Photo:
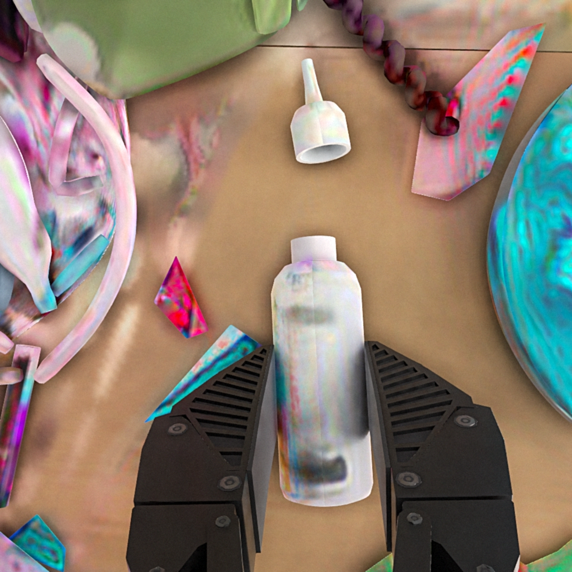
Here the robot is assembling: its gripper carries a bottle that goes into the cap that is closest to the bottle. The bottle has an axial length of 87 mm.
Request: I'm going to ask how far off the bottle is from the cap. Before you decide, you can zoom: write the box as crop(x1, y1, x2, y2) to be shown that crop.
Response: crop(80, 90, 420, 430)
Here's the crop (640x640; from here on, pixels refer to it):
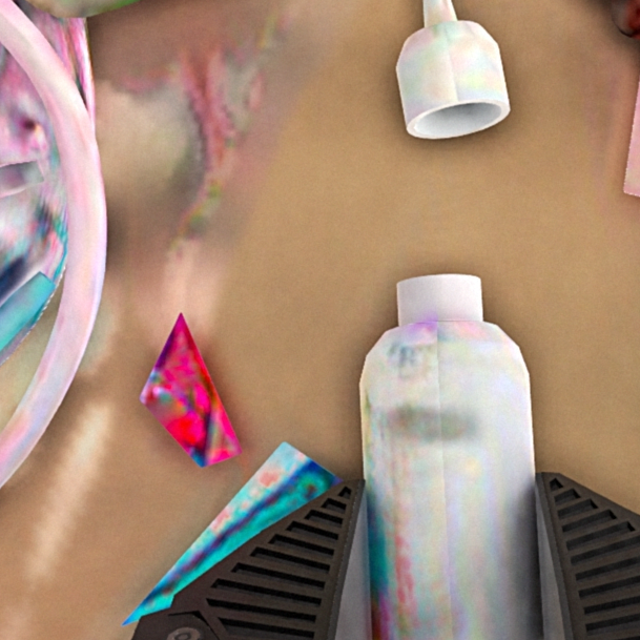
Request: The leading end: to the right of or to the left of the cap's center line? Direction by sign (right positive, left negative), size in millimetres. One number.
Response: -9.0
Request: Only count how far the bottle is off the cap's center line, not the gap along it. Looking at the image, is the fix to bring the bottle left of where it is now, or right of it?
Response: The fix is to bring it right.
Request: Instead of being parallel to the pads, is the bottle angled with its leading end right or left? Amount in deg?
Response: Left, 1 deg
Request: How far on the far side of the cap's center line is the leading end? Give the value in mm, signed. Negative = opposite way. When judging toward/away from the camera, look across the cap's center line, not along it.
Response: -2.1
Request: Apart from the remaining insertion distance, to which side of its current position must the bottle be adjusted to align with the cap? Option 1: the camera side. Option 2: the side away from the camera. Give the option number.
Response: 2
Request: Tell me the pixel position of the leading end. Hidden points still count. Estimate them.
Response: [438, 282]
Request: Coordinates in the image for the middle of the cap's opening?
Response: [458, 119]
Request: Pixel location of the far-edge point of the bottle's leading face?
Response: [440, 289]
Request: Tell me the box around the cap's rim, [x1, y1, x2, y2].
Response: [415, 102, 501, 135]
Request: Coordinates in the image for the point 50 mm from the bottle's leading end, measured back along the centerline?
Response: [453, 554]
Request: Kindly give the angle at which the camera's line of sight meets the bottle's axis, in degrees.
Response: 80 deg
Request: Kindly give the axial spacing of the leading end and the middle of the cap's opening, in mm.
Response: 30.5 mm
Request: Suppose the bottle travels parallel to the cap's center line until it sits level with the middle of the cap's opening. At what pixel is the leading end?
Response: [410, 125]
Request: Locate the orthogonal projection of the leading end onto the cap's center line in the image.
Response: [486, 275]
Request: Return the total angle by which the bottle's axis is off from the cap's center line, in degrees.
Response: 7 deg
